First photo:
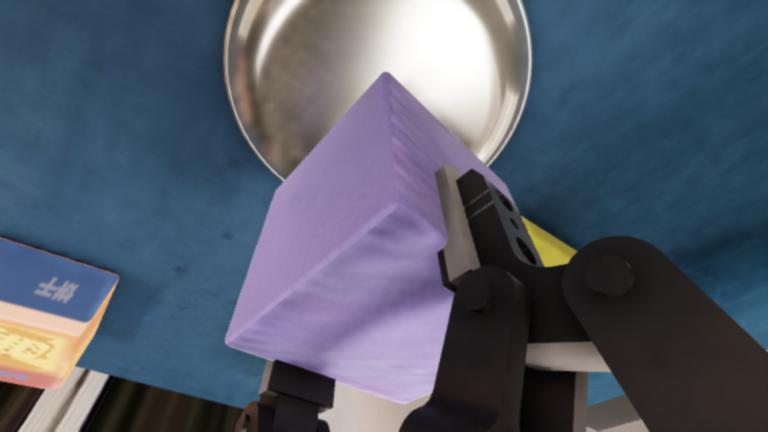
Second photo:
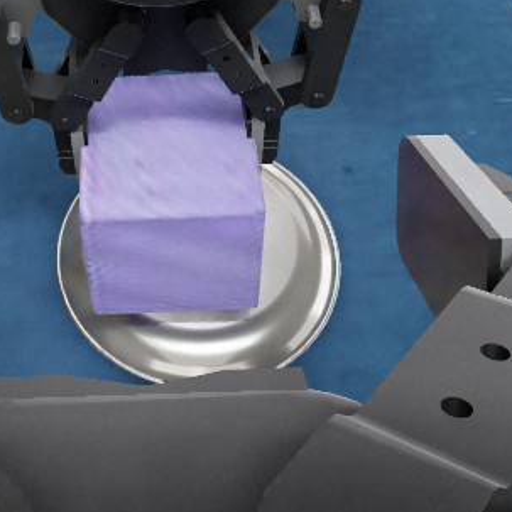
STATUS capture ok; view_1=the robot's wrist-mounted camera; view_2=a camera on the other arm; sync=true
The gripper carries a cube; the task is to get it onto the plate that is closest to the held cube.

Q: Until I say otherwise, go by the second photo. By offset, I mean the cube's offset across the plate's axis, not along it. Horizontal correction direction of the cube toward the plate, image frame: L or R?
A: R

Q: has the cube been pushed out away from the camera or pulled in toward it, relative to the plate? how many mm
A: pulled in toward the camera, 18 mm

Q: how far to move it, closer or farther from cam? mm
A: farther, 18 mm
